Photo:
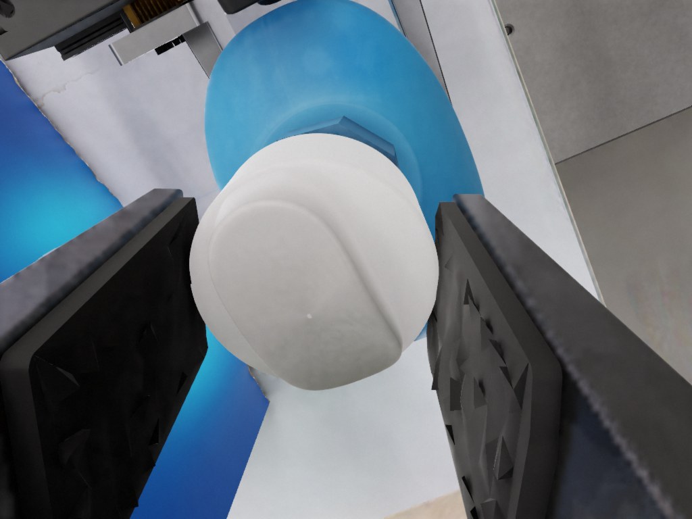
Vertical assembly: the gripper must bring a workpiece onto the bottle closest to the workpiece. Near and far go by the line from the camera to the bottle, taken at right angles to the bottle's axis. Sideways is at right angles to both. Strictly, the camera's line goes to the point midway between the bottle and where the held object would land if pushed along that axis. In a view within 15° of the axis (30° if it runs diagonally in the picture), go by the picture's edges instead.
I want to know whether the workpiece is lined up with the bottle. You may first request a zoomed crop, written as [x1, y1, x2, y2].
[200, 40, 500, 340]
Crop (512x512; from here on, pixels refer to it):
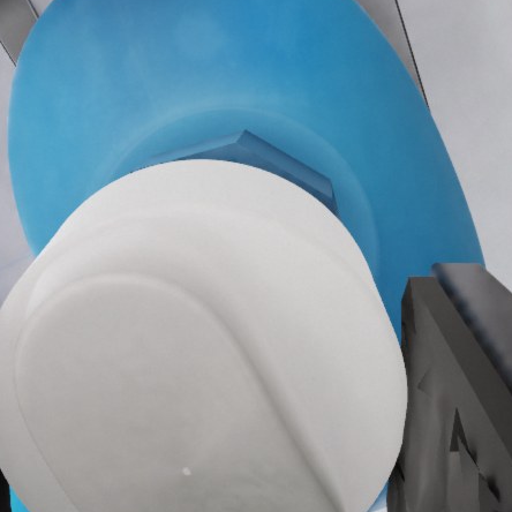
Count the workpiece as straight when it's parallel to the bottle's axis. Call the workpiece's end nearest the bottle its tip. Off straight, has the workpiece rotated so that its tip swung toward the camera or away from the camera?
Toward the camera
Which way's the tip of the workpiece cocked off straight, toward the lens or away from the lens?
Toward
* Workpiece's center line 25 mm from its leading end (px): (185, 475)
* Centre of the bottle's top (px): (219, 283)
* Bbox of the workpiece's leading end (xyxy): [30, 159, 380, 485]
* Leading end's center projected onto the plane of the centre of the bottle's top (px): (213, 310)
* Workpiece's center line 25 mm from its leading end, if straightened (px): (163, 445)
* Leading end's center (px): (205, 334)
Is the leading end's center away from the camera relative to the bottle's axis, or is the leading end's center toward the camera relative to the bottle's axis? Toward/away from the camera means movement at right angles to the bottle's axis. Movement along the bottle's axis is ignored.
Away
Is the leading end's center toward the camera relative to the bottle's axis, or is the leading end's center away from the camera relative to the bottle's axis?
Away
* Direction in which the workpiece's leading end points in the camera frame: [0.01, -0.42, 0.91]
